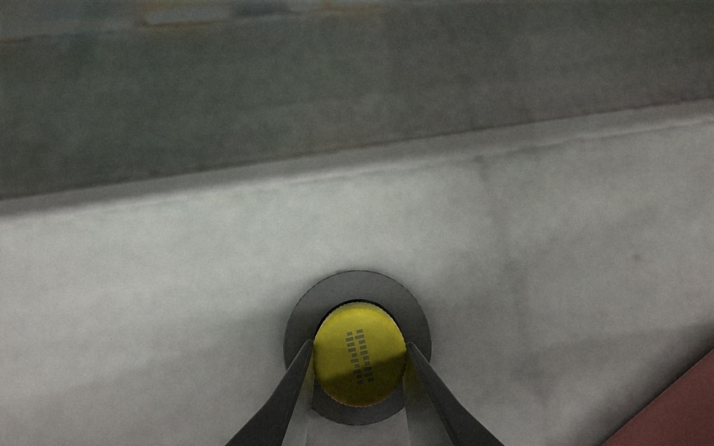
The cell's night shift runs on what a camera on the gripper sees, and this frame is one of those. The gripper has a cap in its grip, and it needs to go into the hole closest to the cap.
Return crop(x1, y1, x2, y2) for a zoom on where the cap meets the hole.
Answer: crop(260, 256, 450, 446)
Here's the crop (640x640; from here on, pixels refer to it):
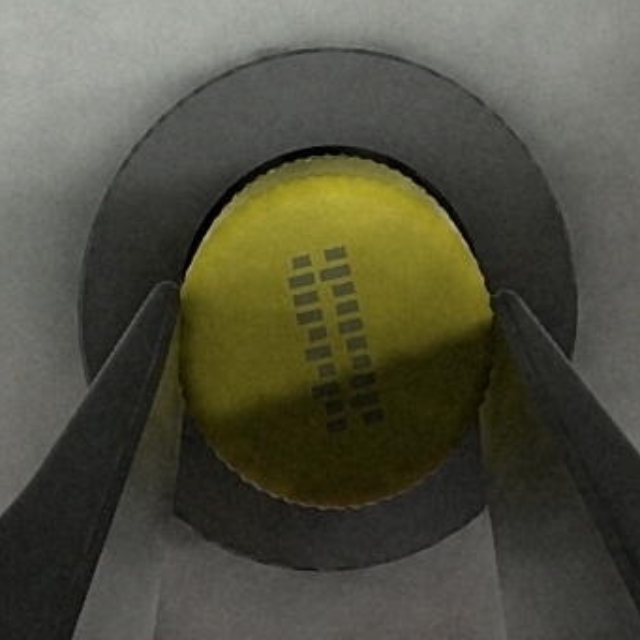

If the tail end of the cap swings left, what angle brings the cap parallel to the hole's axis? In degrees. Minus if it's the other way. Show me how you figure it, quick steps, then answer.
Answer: Leading end at (333, 299)
10 mm back along its center line: (333, 319)
If it were straight, that would be at (341, 318)
The difference has a component of 8.1 px left
At about 9.62 px/mm, that's 8.1 / 9.62 = 0.8 mm
Its tail end leans asin(0.8 / 10) = 5° that way, so its leading end points right
Answer: -5

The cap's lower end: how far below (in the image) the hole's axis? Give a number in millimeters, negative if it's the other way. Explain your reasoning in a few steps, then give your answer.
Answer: Leading end at (333, 299), hole at (332, 301)
Gap along the axis ≈ 1.5 mm
Pushed straight in, it lands at (331, 296)
Its miss has a component of 5.3 px toward the top of the picture
Scale that way ≈ 9.2 px/mm
Offset = 5.3 / 9.2 = 0.6 mm
Answer: -0.6

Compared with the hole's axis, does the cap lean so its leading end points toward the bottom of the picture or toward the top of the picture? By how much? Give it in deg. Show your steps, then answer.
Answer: Leading end at (333, 299)
10 mm back along its center line: (333, 319)
If it were straight, that would be at (341, 318)
The difference has a component of 1.0 px toward the bottom of the picture
At about 10.1 px/mm, that's 1.0 / 10.1 = 0.1 mm
Its tail end leans asin(0.1 / 10) = 1° that way, so its leading end points toward the top of the picture
Answer: 1 degree up

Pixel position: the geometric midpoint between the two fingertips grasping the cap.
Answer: (322, 308)

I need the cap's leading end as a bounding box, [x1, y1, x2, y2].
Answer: [192, 155, 473, 447]

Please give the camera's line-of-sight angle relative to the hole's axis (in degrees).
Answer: 12

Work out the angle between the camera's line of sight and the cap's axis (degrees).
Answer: 11

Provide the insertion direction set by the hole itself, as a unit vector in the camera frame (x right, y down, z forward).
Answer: [-0.09, 0.15, 0.98]

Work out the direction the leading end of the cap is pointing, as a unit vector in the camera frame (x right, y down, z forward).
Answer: [0.00, 0.14, 0.99]
